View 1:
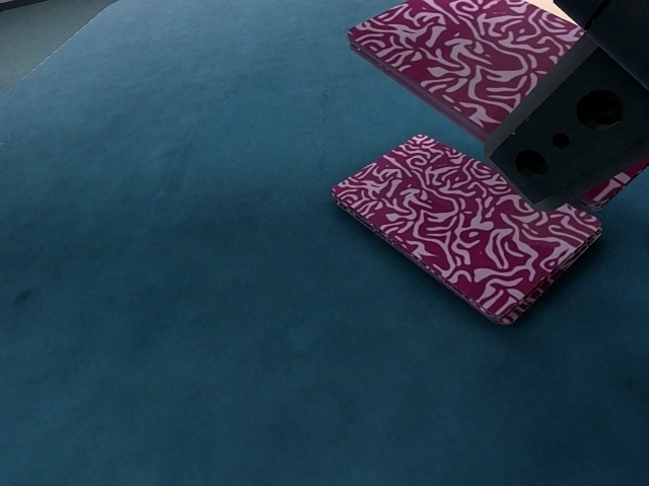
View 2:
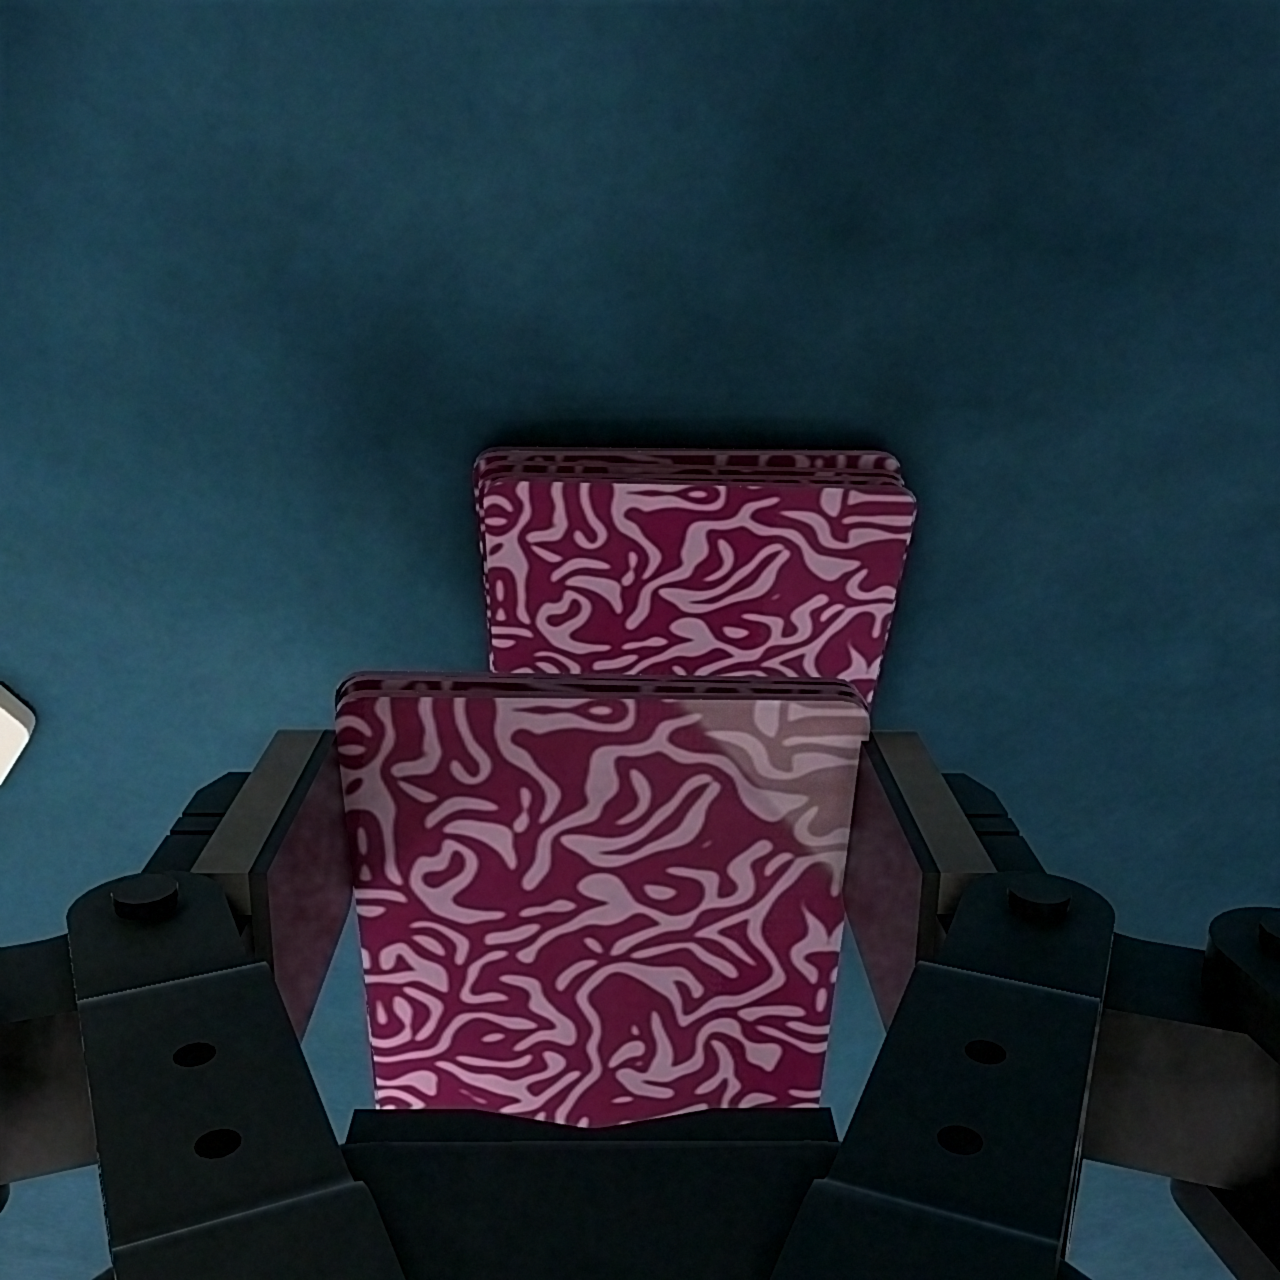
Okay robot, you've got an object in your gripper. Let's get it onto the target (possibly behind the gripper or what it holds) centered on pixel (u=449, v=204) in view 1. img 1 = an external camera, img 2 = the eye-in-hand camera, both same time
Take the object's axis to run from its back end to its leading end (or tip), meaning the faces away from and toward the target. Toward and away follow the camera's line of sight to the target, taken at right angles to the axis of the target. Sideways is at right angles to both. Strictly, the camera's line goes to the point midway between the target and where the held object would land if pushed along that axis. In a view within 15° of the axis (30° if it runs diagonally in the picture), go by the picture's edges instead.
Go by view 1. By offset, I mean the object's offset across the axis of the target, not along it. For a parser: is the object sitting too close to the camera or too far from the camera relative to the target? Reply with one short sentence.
It is too far from the camera.
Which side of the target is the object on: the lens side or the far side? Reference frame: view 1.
the far side
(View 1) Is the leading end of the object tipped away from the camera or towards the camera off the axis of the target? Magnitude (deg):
8° away
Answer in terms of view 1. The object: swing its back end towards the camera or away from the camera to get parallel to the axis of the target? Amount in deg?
8° away
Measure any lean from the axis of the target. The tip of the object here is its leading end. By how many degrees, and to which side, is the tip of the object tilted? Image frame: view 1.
11° to the left
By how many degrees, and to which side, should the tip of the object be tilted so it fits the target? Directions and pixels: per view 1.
11° to the right
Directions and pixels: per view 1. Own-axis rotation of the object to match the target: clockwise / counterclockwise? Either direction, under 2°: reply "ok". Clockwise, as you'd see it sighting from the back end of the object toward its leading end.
ok
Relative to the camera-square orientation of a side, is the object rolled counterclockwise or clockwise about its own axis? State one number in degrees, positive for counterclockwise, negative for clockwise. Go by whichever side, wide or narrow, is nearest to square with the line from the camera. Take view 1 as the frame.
-24
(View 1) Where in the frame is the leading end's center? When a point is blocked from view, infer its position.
[511, 74]
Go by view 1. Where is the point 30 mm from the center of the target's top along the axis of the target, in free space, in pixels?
[457, 139]
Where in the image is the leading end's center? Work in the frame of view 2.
[594, 962]
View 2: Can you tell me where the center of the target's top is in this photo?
[685, 708]
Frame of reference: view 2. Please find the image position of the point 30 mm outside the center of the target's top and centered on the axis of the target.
[691, 871]
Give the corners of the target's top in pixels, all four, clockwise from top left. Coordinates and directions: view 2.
[481, 477], [926, 489], [834, 877], [504, 871]
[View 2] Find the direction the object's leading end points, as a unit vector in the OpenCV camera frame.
[-0.02, -0.53, 0.85]
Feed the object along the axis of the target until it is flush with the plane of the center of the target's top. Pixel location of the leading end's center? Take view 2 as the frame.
[600, 677]
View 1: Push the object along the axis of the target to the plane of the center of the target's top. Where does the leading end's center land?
[484, 195]
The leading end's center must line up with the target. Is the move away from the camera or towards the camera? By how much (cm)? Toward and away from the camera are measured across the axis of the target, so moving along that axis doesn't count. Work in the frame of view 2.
0.7 cm away
